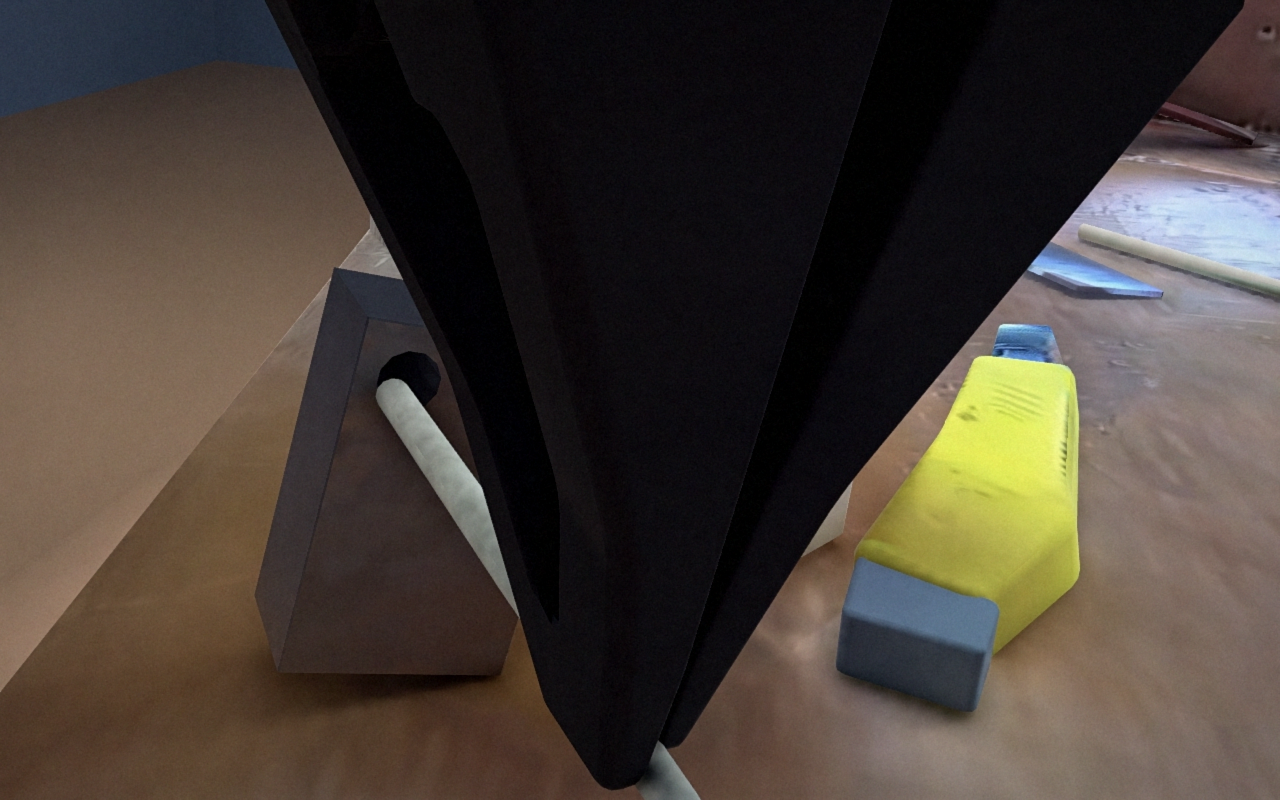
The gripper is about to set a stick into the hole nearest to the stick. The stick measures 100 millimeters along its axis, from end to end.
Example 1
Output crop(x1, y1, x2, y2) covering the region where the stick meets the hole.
crop(320, 310, 510, 500)
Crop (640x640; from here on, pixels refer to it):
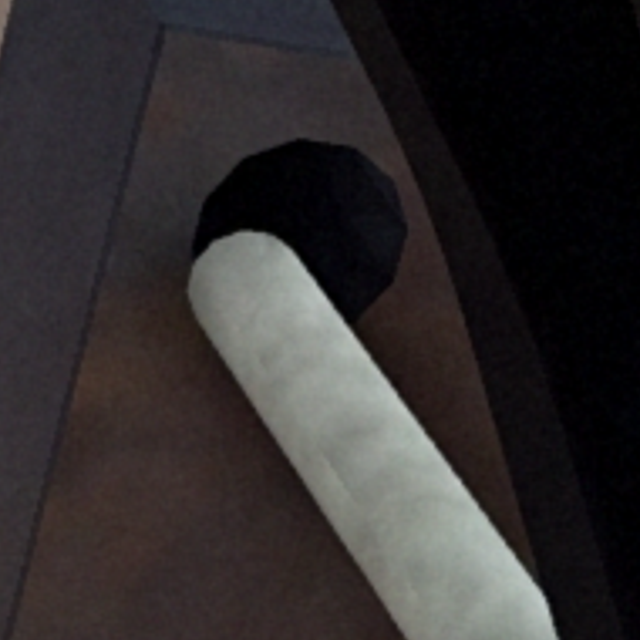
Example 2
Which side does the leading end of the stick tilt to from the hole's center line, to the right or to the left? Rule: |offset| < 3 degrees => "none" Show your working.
Leading end at (244, 283)
20 mm back along its center line: (386, 489)
If it were straight, that would be at (377, 494)
The difference has a component of 9.6 px to the right
At about 26.3 px/mm, that's 9.6 / 26.3 = 0.4 mm
Its back end leans asin(0.4 / 20) = 1° that way, so its leading end points to the left
Answer: none
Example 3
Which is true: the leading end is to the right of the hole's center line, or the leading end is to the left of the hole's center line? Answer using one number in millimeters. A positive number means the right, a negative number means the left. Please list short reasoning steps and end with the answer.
Leading end at (244, 283), hole at (300, 241)
Gap along the axis ≈ 1.3 mm
Pushed straight in, it lands at (235, 271)
Its miss has a component of 67.3 px to the left
Scale that way ≈ 23.77 px/mm
Offset = 67.3 / 23.77 = 2.8 mm
Answer: -2.8
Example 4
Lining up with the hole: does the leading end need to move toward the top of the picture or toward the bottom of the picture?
up
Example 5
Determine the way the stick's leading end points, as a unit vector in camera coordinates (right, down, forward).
[-0.43, -0.39, 0.81]
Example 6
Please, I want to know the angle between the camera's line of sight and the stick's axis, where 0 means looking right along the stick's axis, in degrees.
28 degrees
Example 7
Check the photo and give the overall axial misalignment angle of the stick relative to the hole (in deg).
1 degree
